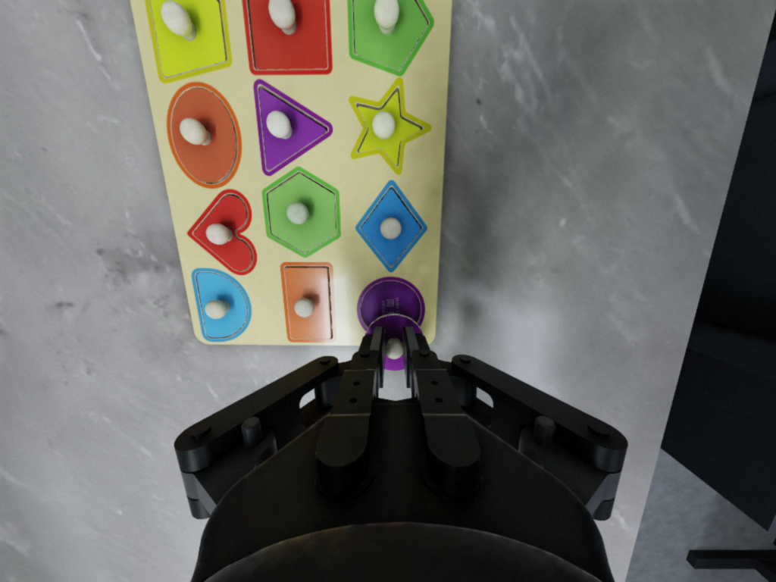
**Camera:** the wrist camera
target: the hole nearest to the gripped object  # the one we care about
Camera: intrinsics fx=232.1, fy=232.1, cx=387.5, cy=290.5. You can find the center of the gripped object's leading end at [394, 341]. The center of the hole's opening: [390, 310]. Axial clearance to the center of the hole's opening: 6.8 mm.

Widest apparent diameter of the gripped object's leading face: 60 px
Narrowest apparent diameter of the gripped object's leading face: 54 px
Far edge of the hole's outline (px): [390, 338]
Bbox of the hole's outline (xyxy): [361, 281, 420, 338]
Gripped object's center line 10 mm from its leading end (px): [394, 348]
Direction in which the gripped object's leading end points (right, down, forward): [0.03, -0.24, 0.97]
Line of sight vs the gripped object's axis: 26°
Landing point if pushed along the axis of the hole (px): [394, 337]
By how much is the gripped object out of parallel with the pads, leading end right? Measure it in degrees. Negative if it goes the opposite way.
1
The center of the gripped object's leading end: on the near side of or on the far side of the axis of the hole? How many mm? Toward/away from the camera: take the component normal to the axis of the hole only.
21.0 mm to the far side
